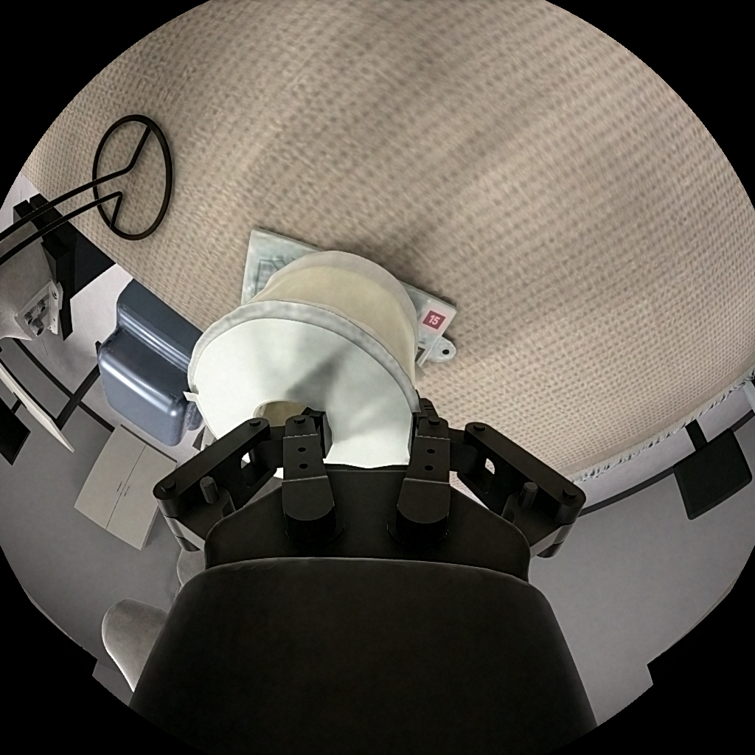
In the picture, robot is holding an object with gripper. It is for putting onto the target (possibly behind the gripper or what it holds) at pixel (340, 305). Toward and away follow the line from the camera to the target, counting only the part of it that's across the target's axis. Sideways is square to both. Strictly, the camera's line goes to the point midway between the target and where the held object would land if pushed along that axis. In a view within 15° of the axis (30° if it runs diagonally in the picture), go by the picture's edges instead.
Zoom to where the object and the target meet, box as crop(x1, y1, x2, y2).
crop(130, 160, 480, 510)
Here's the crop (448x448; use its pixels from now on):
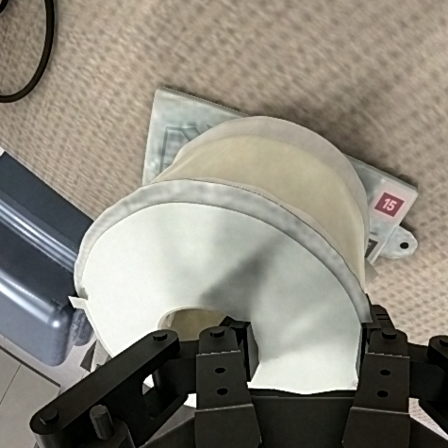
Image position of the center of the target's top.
(269, 186)
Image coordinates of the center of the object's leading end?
(256, 220)
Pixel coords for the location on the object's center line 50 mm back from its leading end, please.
(232, 269)
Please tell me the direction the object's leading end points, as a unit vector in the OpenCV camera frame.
[0.11, -0.61, 0.79]
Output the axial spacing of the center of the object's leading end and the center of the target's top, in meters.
0.022 m
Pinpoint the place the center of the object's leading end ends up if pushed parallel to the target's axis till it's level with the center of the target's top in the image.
(264, 201)
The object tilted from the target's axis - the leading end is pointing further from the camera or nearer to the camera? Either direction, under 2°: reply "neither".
Further
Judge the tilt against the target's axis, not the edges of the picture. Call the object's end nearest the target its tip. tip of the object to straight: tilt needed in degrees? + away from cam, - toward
-7°
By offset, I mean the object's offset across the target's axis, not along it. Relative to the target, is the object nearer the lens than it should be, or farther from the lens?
Farther
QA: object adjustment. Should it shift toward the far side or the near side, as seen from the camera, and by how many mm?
Near side, 12 mm
